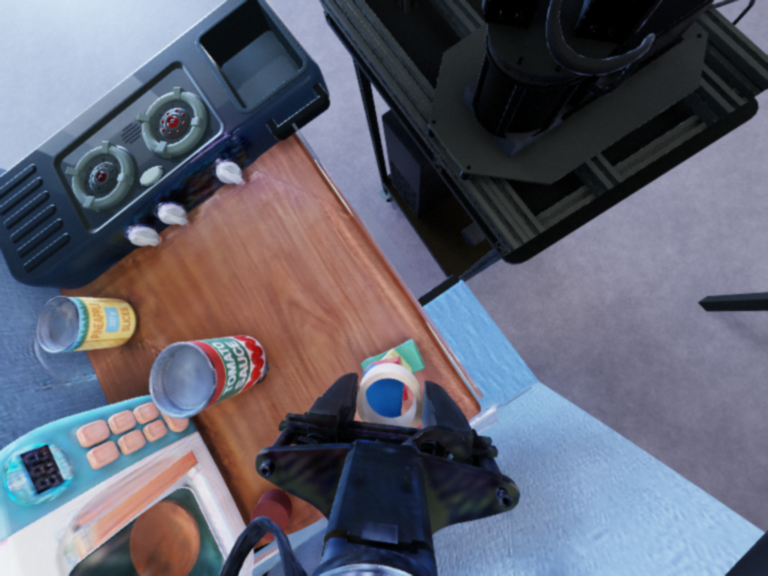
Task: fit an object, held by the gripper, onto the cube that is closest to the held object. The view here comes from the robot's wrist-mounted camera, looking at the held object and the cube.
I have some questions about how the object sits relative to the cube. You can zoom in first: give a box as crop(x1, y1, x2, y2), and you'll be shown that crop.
crop(340, 340, 460, 460)
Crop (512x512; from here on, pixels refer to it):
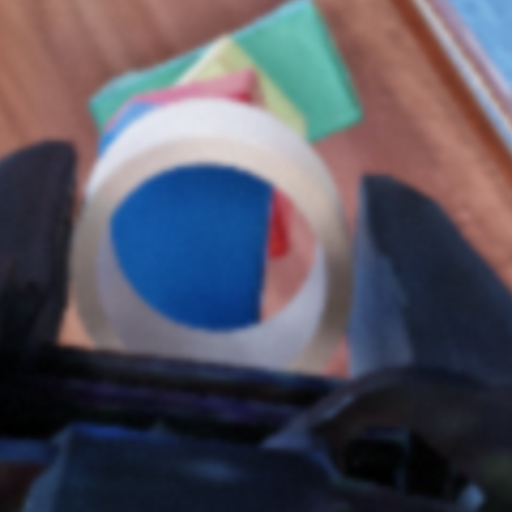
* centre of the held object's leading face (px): [213, 227]
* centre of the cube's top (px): [176, 242]
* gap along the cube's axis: 7 mm
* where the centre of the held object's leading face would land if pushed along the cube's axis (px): [217, 215]
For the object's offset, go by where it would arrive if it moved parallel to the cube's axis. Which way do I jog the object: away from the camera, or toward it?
away
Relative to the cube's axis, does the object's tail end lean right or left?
right
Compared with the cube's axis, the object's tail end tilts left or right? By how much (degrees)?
right, 6 deg
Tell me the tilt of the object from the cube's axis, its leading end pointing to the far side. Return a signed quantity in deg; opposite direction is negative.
-7
